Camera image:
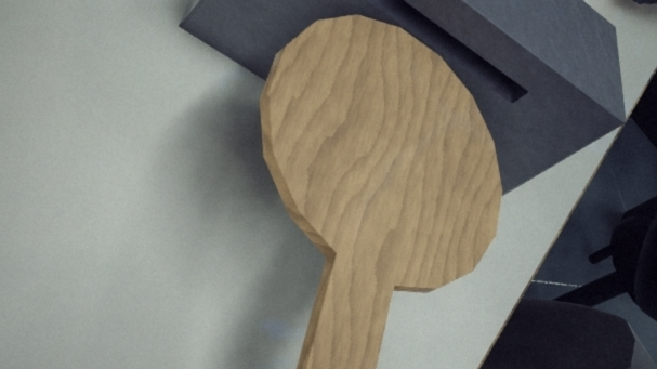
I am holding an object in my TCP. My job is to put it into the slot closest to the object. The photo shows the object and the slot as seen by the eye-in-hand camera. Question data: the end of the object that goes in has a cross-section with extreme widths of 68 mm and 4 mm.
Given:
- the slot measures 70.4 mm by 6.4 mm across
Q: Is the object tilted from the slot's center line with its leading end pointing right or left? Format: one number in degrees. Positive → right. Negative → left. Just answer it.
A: +5.3
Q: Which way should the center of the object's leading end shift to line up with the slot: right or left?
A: Right
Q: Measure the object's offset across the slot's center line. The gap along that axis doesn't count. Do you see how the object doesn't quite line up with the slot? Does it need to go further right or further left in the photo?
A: It needs to go further right.
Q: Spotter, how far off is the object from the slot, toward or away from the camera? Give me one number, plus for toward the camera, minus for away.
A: -1.5 mm
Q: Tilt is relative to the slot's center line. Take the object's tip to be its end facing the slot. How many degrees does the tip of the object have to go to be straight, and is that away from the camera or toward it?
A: 5.6°, away from the camera
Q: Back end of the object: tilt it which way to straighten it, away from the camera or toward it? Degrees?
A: Toward the camera, 5.6°
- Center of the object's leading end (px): [415, 44]
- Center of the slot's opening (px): [425, 29]
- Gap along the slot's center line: 4.7 mm
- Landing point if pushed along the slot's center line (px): [417, 33]
